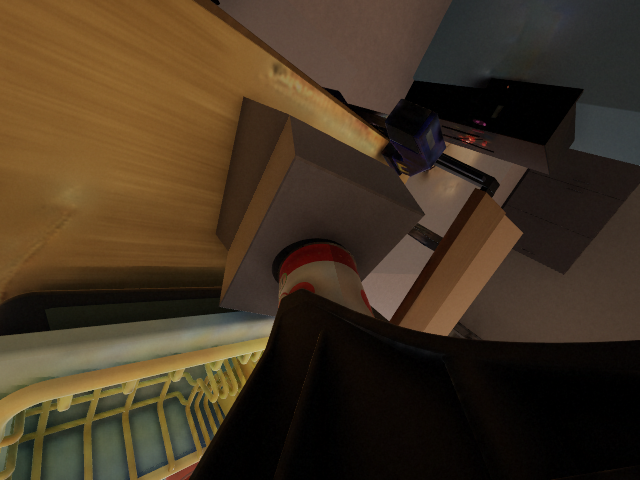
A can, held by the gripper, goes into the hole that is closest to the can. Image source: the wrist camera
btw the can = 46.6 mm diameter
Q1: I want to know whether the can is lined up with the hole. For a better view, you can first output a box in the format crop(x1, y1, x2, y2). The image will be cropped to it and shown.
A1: crop(260, 210, 400, 350)
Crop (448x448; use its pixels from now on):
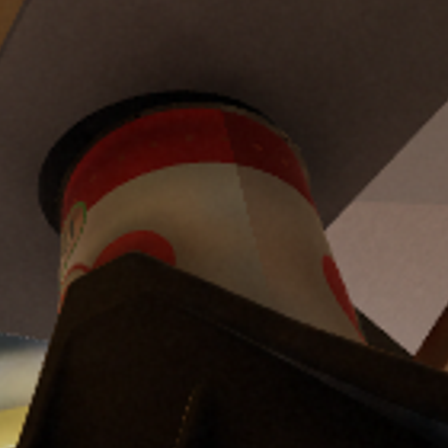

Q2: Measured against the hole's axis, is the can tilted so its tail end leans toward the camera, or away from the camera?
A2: Toward

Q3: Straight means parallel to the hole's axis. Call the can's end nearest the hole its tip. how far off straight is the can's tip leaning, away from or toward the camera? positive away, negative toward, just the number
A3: +9°

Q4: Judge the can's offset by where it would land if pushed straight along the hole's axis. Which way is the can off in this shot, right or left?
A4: It's off to the right.

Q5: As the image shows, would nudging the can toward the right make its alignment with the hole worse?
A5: Yes
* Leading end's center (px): x=185, y=207
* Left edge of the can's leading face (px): x=59, y=227
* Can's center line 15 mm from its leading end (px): x=195, y=265
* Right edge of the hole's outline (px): x=294, y=166
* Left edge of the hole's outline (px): x=40, y=206
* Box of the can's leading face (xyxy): [56, 101, 310, 298]
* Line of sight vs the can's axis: 41°
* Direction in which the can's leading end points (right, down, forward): [-0.12, -0.54, 0.83]
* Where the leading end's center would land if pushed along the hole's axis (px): x=182, y=186
